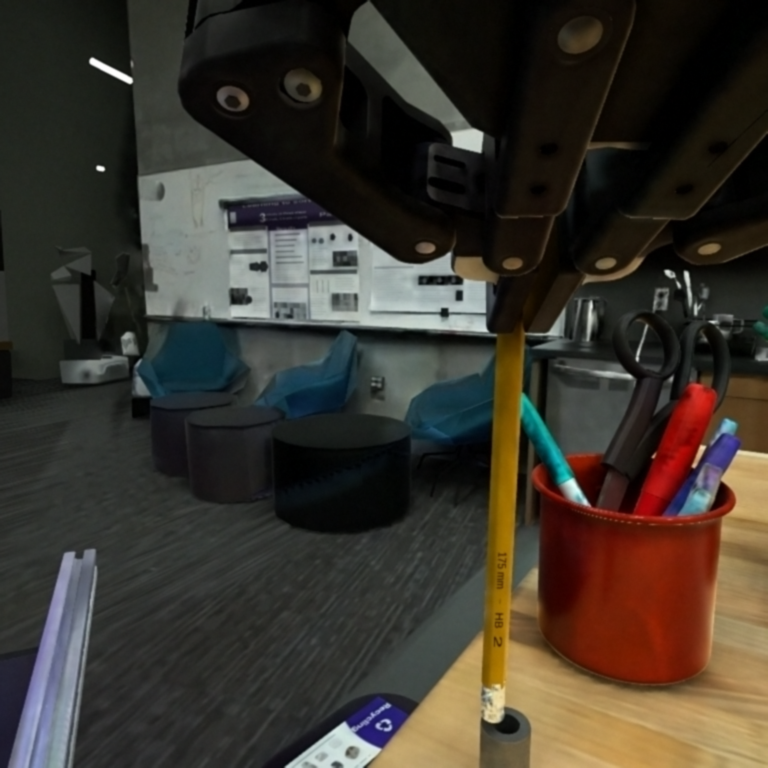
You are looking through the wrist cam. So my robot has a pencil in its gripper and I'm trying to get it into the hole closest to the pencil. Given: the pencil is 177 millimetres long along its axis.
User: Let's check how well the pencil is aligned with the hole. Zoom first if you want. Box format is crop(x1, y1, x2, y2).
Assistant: crop(420, 618, 570, 768)
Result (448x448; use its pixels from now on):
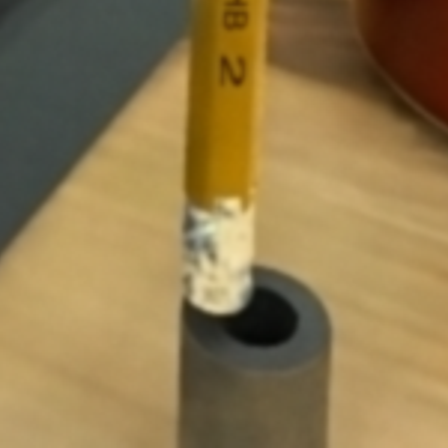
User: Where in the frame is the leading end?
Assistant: (216, 288)
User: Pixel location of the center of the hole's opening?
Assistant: (255, 315)
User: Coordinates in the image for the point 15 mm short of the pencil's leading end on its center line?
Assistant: (222, 168)
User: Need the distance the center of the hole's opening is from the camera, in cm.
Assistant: 23.1 cm
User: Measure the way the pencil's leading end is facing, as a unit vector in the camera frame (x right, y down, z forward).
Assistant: [0.00, 0.98, 0.20]
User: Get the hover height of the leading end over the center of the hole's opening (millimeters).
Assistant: 4.0
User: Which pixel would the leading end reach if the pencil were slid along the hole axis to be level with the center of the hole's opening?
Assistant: (215, 320)
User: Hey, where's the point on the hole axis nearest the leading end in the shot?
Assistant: (256, 283)
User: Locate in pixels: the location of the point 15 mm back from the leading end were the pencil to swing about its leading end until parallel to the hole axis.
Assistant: (220, 165)
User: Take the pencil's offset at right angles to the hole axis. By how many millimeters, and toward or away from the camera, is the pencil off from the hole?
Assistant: 1.6 mm toward the camera.
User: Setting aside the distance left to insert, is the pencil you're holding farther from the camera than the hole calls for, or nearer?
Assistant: Nearer
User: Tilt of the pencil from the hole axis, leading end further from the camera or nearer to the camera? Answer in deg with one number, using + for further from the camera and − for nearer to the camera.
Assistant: 1
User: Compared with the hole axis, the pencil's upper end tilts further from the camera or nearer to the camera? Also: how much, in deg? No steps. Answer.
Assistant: 1 deg nearer
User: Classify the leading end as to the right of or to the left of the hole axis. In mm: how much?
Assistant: 4.3 mm left
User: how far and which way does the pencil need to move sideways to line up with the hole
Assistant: 4.3 mm right
